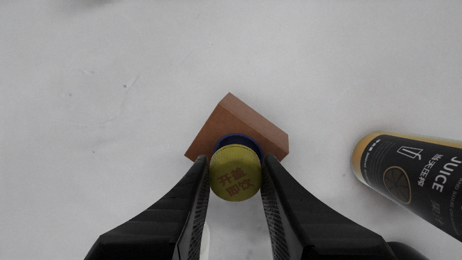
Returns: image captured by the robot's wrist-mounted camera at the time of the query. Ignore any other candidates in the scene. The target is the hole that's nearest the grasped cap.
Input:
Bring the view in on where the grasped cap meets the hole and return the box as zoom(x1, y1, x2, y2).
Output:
zoom(200, 120, 300, 220)
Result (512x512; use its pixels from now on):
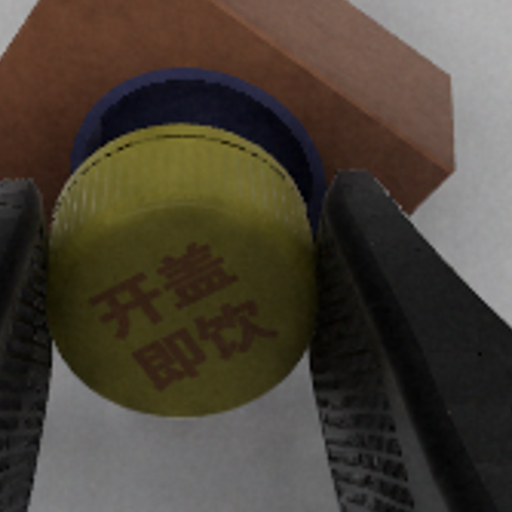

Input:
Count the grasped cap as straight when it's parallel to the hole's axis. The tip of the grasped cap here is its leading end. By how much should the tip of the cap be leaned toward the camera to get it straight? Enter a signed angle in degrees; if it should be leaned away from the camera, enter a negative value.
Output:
4°

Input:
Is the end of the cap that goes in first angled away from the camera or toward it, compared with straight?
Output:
away

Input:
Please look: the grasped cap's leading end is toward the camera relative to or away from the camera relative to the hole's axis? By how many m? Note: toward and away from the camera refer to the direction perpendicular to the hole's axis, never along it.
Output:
toward, 0.0026 m

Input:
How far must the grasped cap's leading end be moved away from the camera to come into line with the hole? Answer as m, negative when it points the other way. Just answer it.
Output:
0.0026

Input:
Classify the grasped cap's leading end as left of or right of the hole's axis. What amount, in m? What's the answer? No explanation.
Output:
right, 0.0004 m

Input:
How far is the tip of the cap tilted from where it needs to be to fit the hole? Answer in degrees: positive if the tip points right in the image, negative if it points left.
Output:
-12°

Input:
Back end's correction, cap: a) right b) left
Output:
b
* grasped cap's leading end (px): (180, 236)
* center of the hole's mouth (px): (195, 186)
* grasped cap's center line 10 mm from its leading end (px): (181, 286)
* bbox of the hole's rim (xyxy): [82, 80, 313, 284]
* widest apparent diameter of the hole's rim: 236 px
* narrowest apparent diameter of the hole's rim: 199 px
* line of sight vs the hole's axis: 33 deg
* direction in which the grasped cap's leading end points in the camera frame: [0.00, -0.40, 0.92]
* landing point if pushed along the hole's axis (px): (204, 172)
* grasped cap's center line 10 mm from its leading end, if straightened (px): (161, 285)
